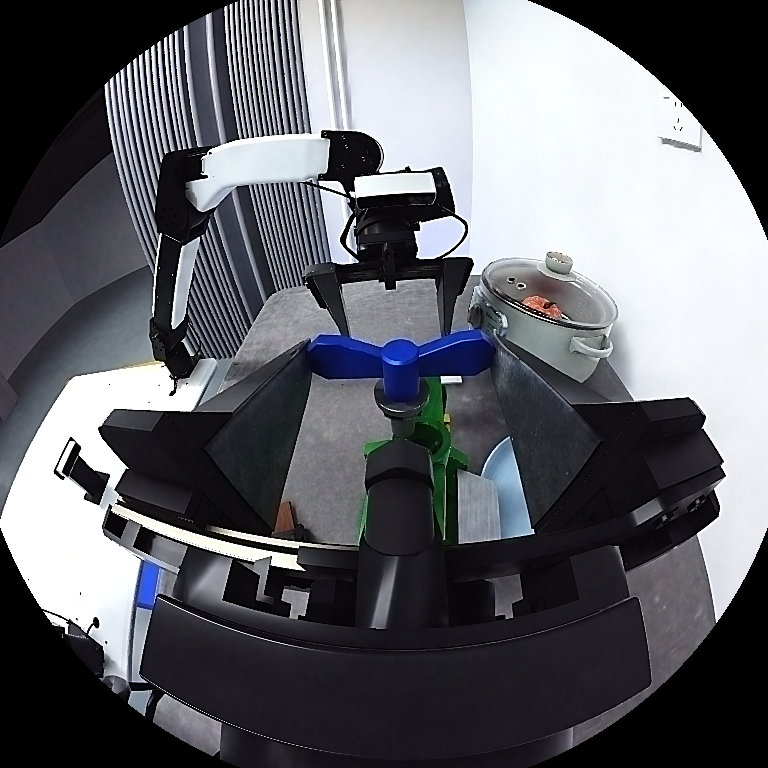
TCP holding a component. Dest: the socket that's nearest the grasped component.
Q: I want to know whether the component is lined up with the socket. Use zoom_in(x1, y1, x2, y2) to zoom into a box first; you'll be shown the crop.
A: zoom_in(330, 320, 470, 460)
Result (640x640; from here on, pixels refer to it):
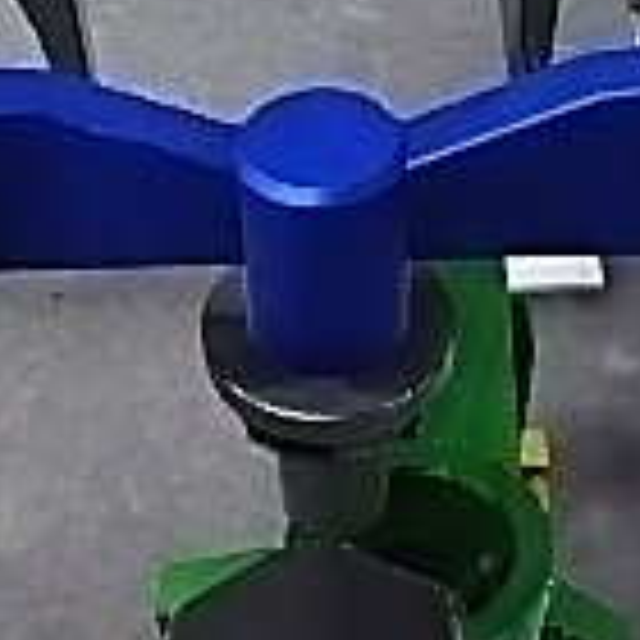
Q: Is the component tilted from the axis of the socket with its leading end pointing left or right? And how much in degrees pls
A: 0°
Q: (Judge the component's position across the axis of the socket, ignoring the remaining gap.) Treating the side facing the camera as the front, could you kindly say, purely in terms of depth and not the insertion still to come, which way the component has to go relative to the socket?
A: Toward the front
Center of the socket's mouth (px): [419, 543]
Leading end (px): [334, 500]
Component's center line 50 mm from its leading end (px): [321, 158]
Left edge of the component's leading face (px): [280, 499]
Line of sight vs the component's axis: 34°
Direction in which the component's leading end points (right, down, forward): [0.07, 0.69, 0.72]
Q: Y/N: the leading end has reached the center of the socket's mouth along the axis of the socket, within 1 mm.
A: Yes
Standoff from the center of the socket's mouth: 0.7 mm
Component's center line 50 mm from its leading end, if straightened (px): [320, 151]
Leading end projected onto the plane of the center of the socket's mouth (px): [334, 503]
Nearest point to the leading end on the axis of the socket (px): [419, 540]
